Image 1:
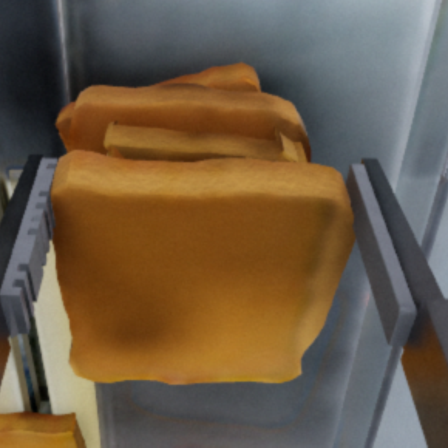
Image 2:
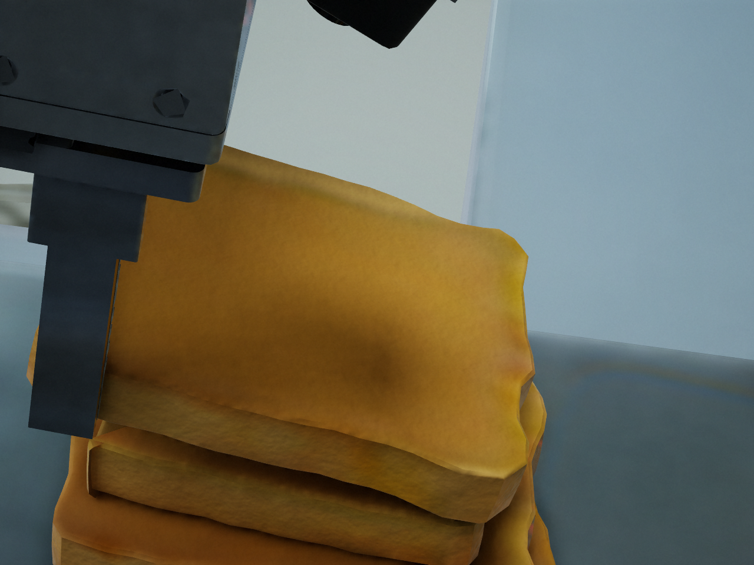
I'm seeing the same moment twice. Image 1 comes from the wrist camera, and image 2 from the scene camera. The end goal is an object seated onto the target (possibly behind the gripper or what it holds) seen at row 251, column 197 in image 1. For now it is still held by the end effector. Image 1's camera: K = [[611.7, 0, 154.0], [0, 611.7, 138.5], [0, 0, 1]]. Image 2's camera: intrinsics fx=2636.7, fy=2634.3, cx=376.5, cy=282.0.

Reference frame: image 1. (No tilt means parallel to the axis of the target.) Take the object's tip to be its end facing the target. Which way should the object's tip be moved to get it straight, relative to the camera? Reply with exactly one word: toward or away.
away
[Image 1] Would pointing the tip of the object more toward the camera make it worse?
Yes
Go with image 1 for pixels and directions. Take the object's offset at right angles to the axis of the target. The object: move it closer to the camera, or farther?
Farther
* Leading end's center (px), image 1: (193, 267)
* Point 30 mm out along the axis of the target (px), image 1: (198, 328)
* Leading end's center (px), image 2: (293, 341)
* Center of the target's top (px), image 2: (309, 380)
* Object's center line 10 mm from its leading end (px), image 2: (305, 303)
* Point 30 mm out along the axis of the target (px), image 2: (321, 263)
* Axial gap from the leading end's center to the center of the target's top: 10.9 mm
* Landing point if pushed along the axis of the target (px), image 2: (289, 382)
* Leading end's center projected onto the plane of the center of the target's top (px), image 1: (193, 242)
